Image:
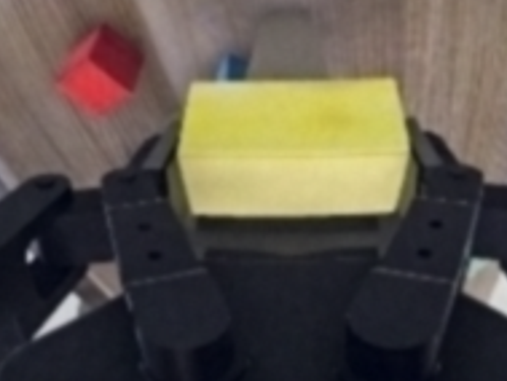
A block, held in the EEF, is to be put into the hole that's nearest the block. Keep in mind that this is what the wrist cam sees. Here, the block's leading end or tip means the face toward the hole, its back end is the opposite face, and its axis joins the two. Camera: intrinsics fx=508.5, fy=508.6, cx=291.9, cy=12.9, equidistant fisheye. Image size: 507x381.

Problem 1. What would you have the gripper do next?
Shift the block 1.6 mm left and 3.3 mm farther from the camera. Then guide it straight in.
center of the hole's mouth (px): (287, 189)
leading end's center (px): (292, 179)
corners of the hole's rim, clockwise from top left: (196, 148), (378, 148), (391, 230), (184, 230)
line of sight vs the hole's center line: 35°
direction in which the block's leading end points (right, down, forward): [0.02, 0.82, 0.57]
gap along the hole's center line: 10.0 mm
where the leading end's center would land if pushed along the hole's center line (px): (292, 197)
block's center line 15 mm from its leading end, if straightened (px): (293, 149)
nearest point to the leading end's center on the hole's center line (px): (287, 171)
